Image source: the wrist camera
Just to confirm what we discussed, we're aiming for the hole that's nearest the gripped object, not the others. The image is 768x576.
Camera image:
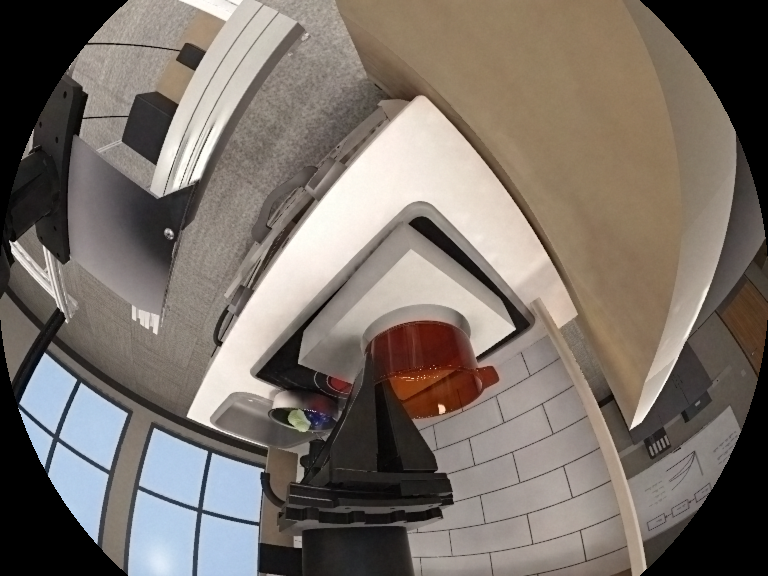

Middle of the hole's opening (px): (416, 344)
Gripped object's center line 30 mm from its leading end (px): (422, 388)
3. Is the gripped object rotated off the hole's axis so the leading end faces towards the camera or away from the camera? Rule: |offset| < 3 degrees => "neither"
neither
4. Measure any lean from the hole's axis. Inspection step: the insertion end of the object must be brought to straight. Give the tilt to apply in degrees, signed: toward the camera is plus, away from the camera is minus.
-2°
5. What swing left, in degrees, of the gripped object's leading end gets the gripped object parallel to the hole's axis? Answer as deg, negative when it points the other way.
2
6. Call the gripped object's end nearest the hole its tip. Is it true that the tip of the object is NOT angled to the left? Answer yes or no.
yes
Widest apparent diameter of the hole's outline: 111 px
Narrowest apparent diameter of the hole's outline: 67 px
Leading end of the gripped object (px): (417, 352)
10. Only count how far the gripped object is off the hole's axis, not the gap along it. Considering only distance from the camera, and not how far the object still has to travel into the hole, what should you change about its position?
Move it closer to the camera
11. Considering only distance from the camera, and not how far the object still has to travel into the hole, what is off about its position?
It is too far from the camera
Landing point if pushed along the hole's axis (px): (416, 349)
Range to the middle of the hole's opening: 19.8 cm
